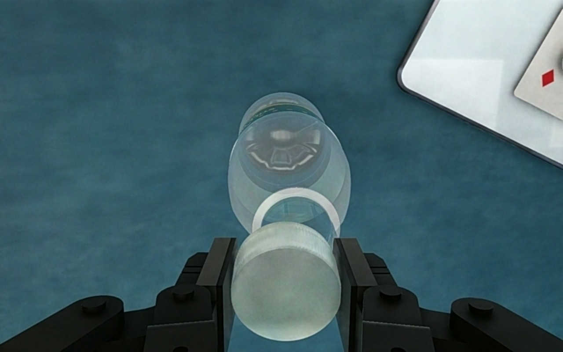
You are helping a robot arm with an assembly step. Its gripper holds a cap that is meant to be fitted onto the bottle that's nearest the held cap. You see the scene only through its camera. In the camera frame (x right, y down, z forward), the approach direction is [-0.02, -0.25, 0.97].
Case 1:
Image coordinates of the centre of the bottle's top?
(298, 249)
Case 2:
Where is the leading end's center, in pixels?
(285, 265)
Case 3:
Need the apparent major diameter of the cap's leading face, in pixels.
99 px
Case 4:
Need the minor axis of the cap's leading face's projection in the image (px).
85 px
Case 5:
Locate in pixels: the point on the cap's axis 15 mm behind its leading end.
(286, 293)
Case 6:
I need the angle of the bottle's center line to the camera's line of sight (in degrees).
23°
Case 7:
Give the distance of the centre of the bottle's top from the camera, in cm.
15.9 cm
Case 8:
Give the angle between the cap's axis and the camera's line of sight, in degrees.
31°
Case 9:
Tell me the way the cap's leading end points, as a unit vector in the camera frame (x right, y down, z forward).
[-0.01, -0.35, 0.94]
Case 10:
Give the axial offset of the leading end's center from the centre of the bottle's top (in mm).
6.1 mm
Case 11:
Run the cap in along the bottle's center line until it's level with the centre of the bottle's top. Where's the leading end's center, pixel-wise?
(284, 257)
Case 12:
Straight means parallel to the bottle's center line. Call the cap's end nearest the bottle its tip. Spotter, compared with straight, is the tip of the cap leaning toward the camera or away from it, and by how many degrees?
Toward the camera, 6°
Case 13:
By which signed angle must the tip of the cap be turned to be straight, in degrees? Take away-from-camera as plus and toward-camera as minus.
+6°
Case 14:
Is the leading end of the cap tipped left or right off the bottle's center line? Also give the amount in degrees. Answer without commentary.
right, 1°
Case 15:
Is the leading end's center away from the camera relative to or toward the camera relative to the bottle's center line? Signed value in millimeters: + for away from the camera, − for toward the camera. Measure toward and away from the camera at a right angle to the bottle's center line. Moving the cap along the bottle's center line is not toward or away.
2.5
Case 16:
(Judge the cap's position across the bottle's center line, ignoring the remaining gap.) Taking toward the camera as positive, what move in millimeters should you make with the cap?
2.5 mm
